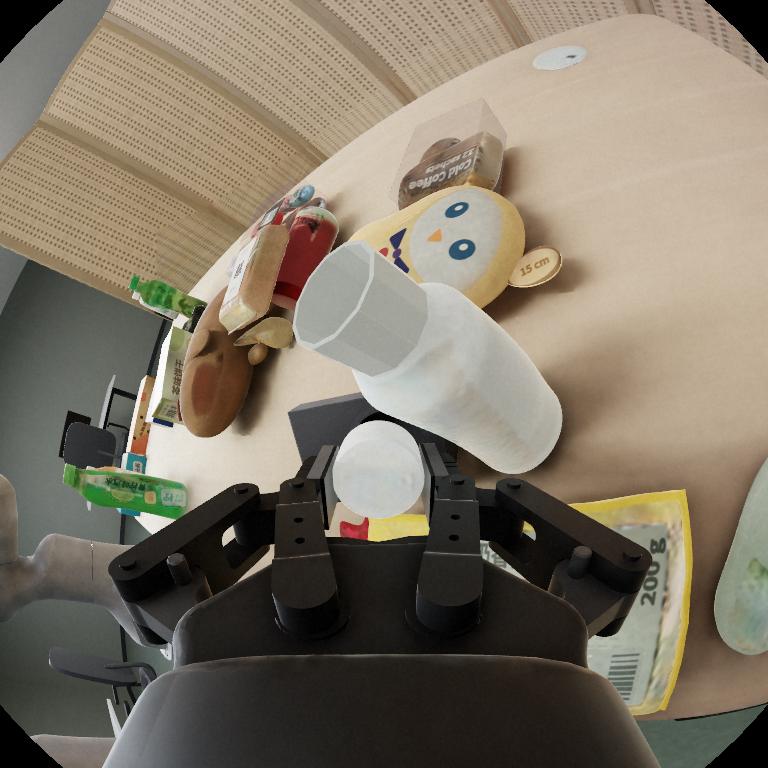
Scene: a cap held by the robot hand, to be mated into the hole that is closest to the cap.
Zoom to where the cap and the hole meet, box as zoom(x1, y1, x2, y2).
zoom(330, 370, 490, 530)
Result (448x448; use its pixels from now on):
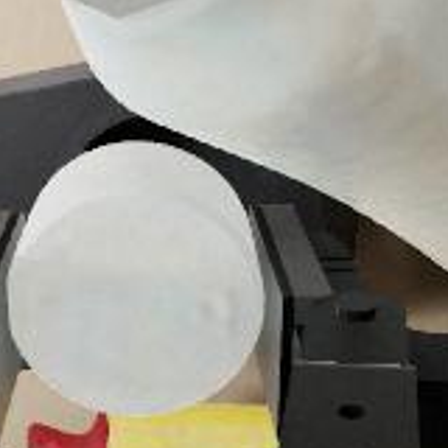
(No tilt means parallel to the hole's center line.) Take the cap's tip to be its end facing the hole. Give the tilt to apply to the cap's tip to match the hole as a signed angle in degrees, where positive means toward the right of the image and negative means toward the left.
+6°
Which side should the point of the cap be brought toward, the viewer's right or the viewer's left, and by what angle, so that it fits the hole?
The viewer's right, 6°
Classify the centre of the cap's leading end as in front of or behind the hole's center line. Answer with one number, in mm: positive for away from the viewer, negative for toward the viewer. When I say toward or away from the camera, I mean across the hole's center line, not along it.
-1.7
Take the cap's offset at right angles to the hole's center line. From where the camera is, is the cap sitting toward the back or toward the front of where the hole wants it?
front
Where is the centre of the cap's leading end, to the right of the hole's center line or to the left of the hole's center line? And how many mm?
Left, 2.0 mm
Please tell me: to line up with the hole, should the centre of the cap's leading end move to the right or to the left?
Right
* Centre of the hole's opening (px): (162, 213)
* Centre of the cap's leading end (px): (138, 247)
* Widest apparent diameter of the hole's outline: 203 px
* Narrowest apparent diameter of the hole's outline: 189 px
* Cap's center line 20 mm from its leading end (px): (135, 297)
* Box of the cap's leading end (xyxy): [27, 138, 251, 346]
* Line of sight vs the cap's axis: 22 degrees
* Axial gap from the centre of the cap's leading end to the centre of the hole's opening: 22.9 mm
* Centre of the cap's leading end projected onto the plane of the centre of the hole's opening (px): (154, 202)
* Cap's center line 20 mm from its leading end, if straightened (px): (121, 296)
